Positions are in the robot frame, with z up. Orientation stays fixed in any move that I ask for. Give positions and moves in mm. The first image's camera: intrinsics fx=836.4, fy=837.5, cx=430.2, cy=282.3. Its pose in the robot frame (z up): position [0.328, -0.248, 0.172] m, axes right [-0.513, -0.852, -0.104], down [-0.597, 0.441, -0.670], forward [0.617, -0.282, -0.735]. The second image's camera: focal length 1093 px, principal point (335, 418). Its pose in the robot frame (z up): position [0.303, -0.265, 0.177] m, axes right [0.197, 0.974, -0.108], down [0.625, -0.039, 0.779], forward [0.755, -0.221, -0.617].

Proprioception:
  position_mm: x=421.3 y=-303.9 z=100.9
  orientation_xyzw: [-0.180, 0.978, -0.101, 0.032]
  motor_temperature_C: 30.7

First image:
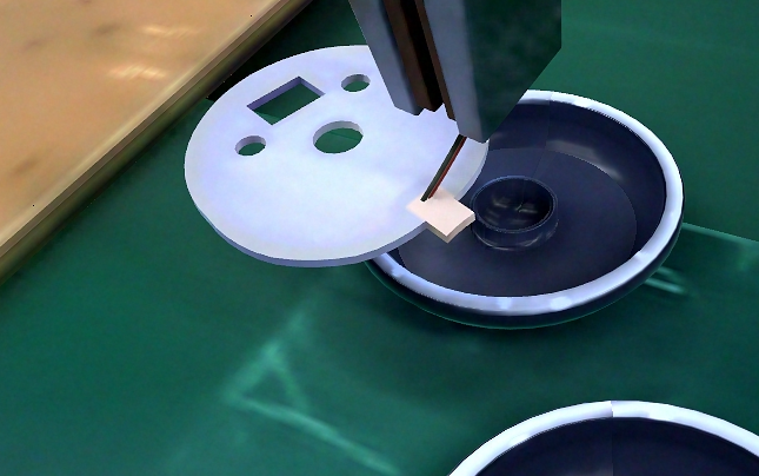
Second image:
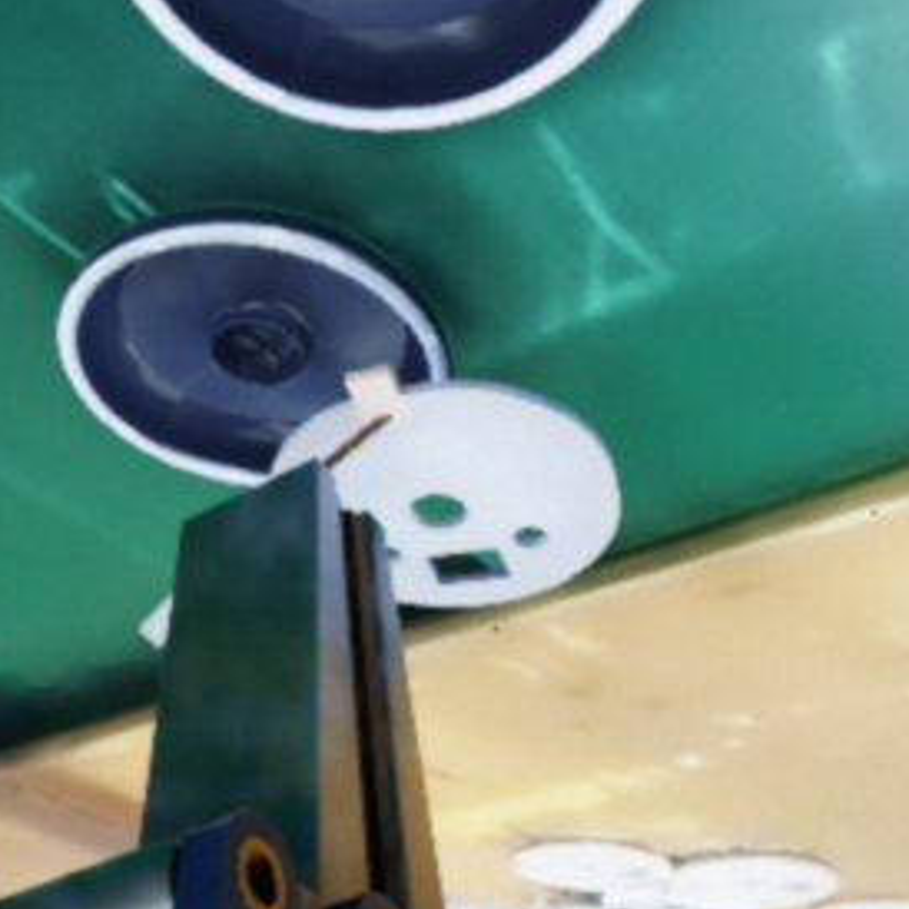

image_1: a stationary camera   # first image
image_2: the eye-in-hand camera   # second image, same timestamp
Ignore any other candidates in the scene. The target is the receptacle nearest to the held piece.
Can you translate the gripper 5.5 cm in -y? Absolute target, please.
x=421.3 y=-358.9 z=100.9

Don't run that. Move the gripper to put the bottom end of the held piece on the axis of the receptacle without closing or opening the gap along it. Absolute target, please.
x=416.7 y=-334.5 z=100.9
